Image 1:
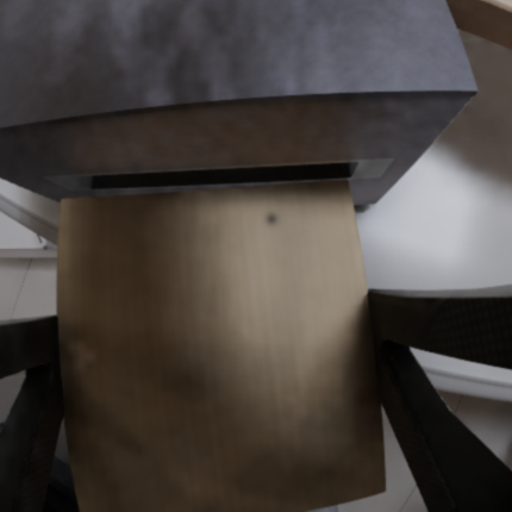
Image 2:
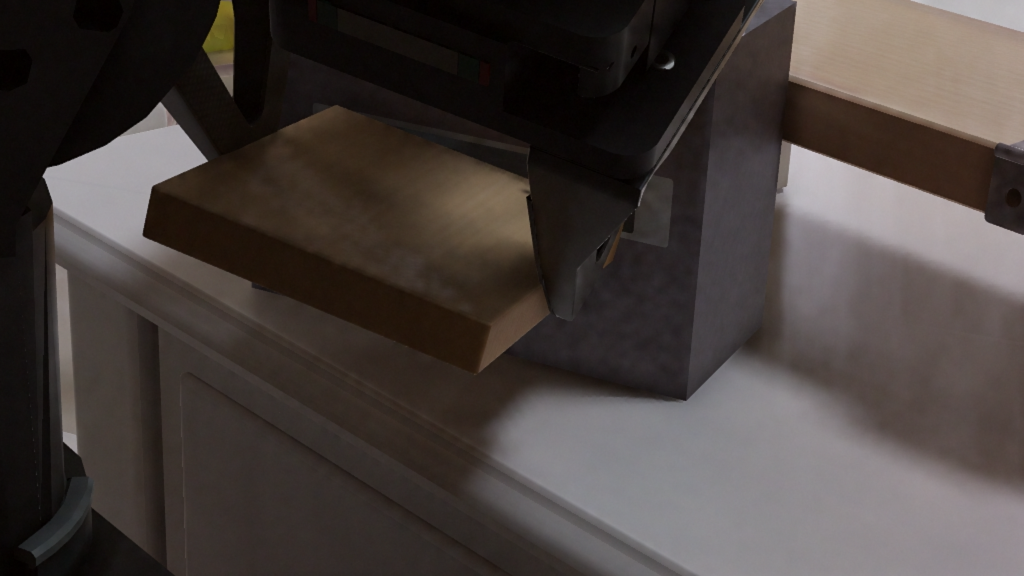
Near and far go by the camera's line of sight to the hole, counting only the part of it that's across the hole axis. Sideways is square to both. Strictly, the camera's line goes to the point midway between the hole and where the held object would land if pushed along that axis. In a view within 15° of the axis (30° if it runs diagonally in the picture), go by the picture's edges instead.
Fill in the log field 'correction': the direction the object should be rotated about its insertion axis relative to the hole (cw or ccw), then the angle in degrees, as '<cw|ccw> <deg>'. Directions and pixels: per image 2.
ccw 11
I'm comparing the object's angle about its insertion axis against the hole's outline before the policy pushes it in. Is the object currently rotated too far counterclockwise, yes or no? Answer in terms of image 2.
No.
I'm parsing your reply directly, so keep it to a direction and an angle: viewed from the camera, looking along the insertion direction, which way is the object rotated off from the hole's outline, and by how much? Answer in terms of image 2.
clockwise 11°
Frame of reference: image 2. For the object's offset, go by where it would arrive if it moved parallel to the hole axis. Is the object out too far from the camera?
Yes
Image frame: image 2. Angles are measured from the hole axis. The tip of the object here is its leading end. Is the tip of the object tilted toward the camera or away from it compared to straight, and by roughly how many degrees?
Away from the camera, 7°
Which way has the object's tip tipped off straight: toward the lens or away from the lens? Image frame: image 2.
Away from the lens, by 7°.
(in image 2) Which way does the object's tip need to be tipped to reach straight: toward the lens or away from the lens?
Toward the lens, by 7°.
